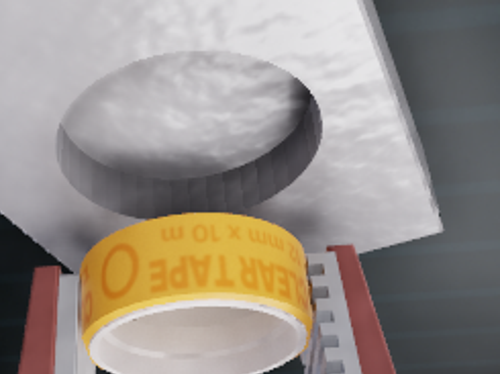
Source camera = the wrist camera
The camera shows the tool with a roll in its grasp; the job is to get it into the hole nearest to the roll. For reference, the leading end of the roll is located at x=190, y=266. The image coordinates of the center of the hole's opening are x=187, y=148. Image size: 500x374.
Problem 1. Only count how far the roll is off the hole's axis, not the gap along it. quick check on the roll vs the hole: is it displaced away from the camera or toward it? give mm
away from the camera, 21.3 mm
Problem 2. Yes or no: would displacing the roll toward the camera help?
Yes
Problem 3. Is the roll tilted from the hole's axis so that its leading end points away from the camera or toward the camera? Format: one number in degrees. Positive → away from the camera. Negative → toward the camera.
-3
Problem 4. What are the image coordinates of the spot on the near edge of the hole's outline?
x=180, y=51
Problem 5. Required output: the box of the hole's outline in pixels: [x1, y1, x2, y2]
[56, 50, 321, 221]
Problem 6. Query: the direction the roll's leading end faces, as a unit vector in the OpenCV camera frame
[-0.02, -0.90, 0.43]
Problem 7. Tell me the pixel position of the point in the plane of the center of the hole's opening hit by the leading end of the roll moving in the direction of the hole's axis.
x=188, y=233
